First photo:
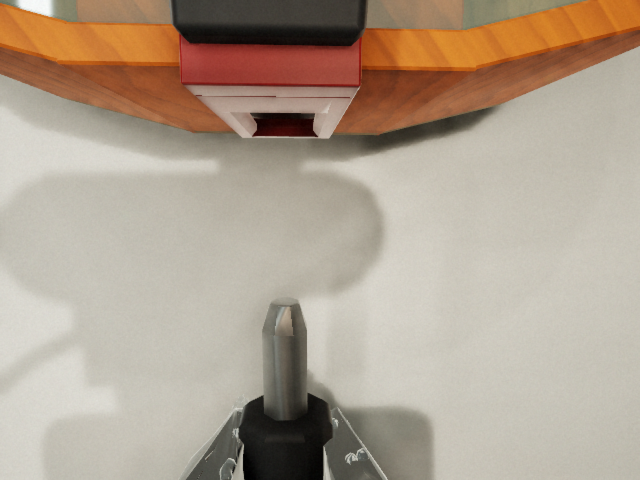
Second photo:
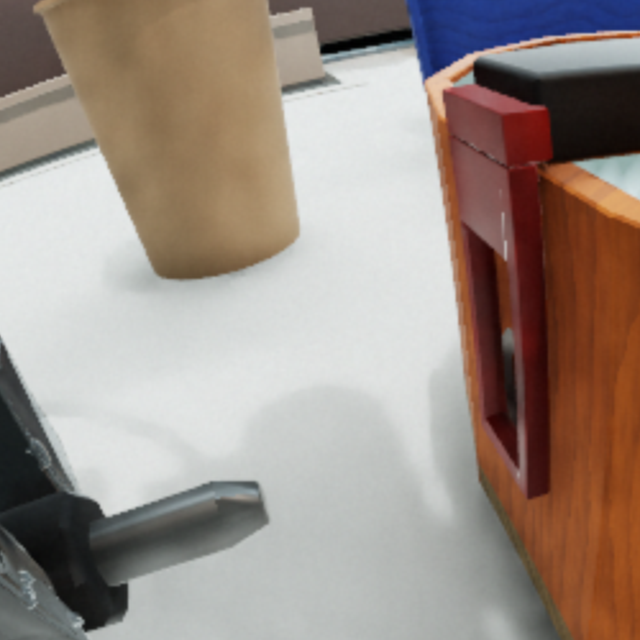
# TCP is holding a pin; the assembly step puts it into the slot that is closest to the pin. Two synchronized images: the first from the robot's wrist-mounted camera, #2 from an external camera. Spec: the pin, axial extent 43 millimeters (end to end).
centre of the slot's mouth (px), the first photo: [281, 126]
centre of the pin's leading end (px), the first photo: [284, 301]
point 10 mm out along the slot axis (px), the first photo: [282, 194]
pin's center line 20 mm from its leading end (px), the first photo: [286, 403]
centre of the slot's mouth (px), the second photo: [495, 349]
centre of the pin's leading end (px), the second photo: [265, 501]
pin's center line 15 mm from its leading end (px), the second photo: [148, 539]
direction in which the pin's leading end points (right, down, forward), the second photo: [0.95, -0.32, -0.06]
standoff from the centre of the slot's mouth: 29.2 mm
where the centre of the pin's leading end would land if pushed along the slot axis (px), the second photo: [501, 436]
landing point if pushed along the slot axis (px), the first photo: [282, 135]

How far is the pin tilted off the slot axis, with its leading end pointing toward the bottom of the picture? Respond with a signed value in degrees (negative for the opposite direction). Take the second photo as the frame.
-3

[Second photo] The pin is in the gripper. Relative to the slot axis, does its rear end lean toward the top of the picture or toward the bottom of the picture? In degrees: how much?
down, 3 degrees

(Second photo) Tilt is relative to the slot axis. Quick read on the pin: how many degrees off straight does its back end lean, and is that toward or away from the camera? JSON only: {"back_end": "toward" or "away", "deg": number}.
{"back_end": "away", "deg": 2}

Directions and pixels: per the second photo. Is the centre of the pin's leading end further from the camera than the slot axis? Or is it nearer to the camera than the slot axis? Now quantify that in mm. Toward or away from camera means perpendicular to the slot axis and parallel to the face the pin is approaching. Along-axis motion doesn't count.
further, 7.5 mm

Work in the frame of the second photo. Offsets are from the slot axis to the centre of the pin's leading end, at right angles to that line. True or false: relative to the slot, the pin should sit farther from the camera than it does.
False

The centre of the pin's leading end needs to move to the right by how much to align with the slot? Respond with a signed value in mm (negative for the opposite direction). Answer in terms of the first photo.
-0.1
